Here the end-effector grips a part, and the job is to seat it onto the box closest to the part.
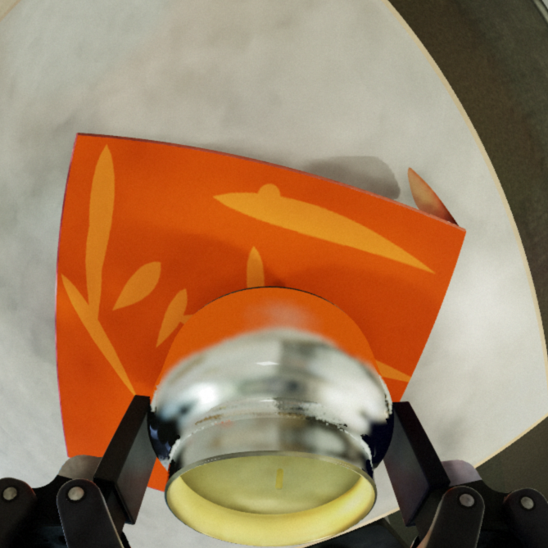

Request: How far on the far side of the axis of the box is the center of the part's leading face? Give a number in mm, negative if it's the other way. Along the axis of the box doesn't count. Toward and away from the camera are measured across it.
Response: -31.9
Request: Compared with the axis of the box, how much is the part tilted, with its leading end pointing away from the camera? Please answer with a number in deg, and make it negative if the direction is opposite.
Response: -10
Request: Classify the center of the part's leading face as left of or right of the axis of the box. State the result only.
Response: left
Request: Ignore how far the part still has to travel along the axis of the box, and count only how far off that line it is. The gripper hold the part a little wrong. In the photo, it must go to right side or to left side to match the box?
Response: Right side
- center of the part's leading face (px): [270, 374]
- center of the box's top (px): [310, 399]
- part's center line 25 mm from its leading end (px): [270, 420]
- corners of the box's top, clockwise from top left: [268, 160], [469, 230], [329, 523], [191, 501]
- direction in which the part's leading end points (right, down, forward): [-0.01, -0.47, 0.88]
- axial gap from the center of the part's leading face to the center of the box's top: 26.2 mm
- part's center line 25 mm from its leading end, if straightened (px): [269, 411]
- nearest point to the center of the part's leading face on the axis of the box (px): [315, 431]
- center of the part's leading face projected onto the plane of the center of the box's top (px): [271, 347]
